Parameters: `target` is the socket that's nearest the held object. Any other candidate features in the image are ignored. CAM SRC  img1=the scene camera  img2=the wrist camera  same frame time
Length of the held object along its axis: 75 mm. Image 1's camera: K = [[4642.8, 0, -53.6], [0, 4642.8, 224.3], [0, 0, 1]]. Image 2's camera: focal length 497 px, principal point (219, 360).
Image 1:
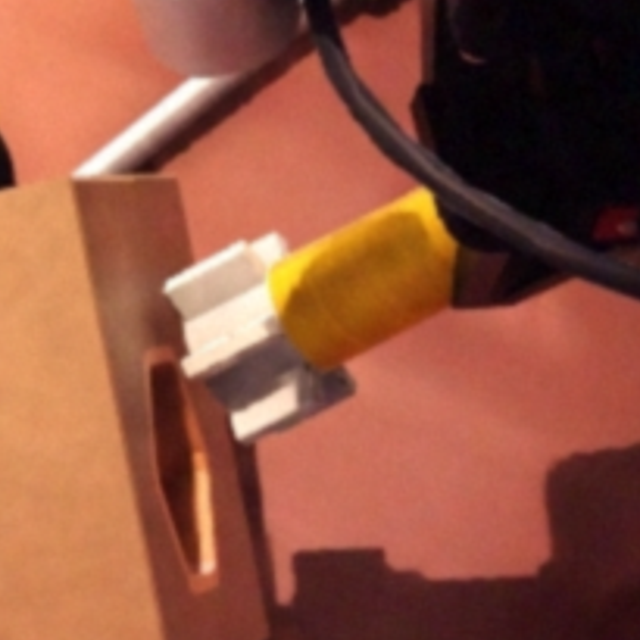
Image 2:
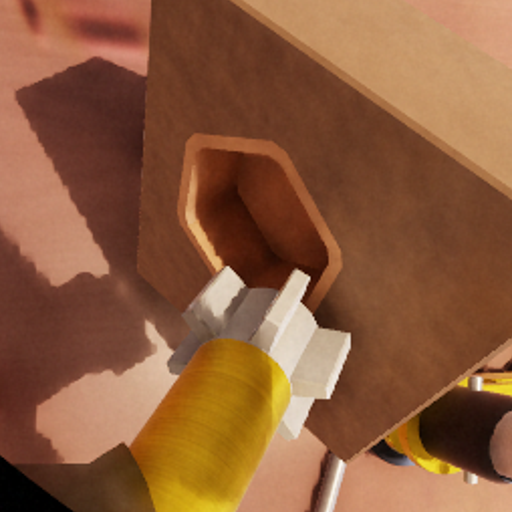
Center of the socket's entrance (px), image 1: (182, 468)
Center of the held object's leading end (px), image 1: (216, 361)
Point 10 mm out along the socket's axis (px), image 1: (239, 457)
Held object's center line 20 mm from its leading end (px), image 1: (313, 310)
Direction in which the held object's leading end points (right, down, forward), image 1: [-0.79, 0.44, 0.42]
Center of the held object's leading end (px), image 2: (272, 327)
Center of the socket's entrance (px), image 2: (249, 235)
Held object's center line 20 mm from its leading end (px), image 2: (236, 389)
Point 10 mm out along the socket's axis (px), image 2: (217, 258)
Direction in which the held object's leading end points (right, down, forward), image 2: [0.42, -0.62, 0.66]
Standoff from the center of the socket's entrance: 0.76 cm
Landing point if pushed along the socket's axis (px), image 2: (294, 309)
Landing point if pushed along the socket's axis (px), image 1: (173, 369)
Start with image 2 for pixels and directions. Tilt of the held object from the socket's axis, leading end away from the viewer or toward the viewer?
Away
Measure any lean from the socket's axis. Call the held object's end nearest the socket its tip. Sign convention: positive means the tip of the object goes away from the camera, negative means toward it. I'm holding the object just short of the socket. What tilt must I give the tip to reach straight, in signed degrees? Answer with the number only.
-16
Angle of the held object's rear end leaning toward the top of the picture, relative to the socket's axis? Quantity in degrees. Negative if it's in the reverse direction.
-10
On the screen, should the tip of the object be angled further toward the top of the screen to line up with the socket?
No
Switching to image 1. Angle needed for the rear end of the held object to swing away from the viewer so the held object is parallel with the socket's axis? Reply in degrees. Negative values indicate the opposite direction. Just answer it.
12
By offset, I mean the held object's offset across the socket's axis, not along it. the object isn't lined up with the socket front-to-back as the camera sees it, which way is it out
back, away from the camera
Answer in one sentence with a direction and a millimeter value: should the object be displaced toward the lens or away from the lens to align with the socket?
It should be displaced 8.8 mm toward the lens.
